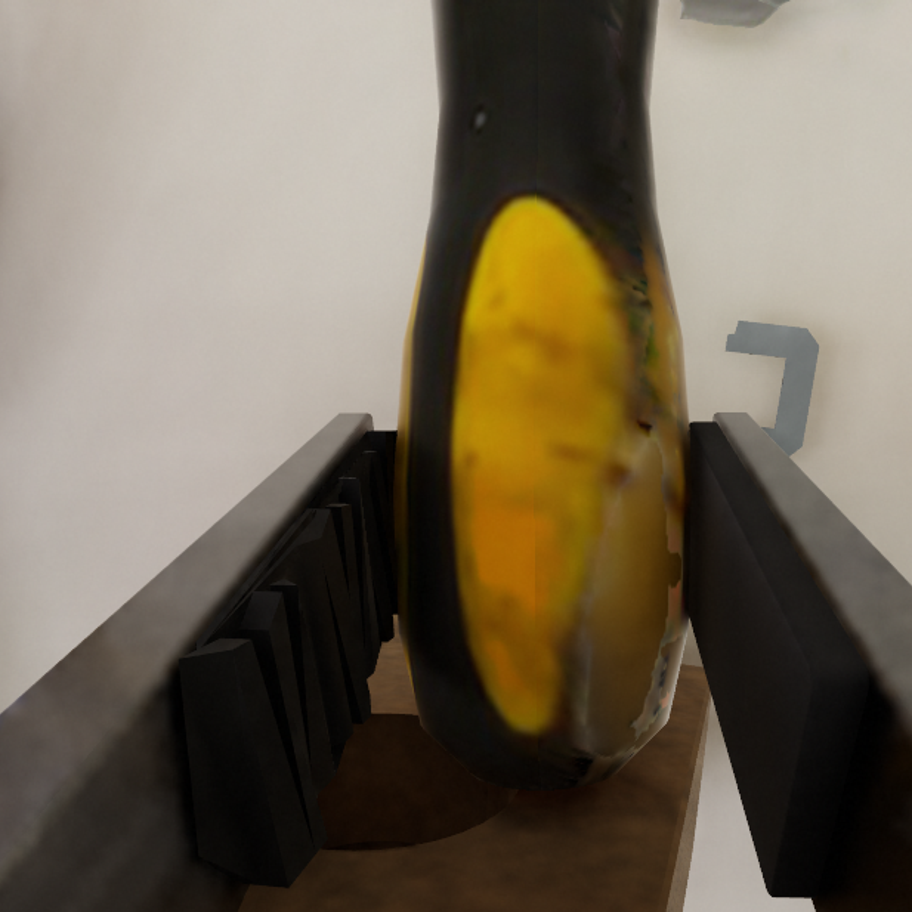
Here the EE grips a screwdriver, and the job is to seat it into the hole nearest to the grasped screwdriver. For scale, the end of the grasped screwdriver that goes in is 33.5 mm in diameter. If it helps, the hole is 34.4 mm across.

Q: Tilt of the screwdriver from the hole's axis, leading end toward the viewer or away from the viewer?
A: toward

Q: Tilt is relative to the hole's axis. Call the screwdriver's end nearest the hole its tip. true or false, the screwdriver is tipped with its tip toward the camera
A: true

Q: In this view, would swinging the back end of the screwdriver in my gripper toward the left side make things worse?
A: Yes

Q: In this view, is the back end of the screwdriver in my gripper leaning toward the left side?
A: Yes

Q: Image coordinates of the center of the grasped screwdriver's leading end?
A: [542, 772]

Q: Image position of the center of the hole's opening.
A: [375, 768]

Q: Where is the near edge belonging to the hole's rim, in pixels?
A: [350, 851]

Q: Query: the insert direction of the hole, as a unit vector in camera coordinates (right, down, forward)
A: [-0.08, 0.98, 0.18]

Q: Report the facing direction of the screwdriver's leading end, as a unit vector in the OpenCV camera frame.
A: [-0.01, 1.00, 0.05]

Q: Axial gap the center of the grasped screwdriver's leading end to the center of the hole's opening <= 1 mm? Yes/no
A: yes

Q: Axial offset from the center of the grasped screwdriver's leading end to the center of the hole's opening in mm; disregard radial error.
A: 1 mm

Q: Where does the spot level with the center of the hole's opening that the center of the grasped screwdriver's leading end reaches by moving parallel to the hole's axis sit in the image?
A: [542, 778]

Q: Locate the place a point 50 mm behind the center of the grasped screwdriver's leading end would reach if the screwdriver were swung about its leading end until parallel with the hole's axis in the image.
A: [577, 333]
